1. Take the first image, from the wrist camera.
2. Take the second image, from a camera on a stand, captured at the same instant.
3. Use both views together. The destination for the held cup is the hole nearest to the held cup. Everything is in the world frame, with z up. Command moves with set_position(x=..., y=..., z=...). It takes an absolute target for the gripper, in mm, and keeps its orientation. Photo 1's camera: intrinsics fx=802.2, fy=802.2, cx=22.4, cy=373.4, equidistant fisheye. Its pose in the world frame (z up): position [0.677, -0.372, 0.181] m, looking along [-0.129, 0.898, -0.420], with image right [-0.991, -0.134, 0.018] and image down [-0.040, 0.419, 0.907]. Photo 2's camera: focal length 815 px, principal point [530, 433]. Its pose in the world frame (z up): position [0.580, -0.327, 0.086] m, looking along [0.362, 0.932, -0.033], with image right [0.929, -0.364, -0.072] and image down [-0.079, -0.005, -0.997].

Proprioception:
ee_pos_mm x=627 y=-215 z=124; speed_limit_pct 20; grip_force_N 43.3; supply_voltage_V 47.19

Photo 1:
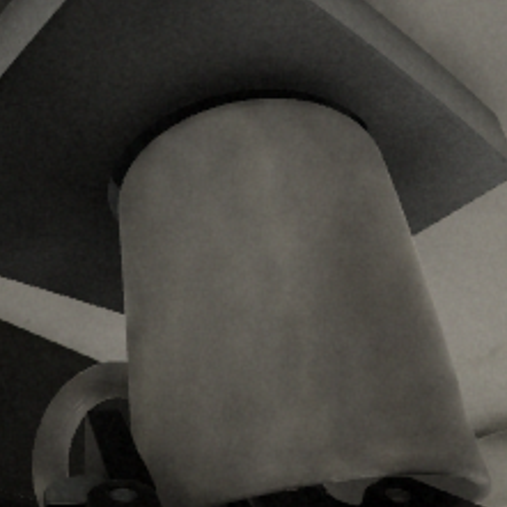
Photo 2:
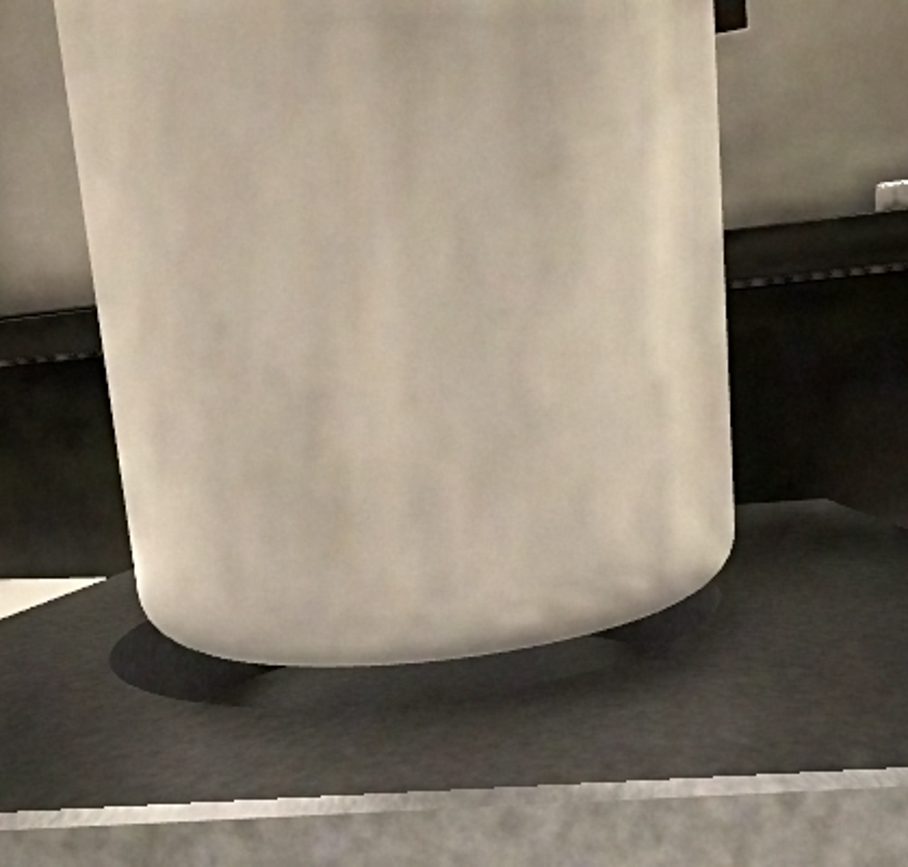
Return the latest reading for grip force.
43.3 N
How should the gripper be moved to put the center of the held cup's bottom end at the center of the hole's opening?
set_position(x=625, y=-210, z=122)
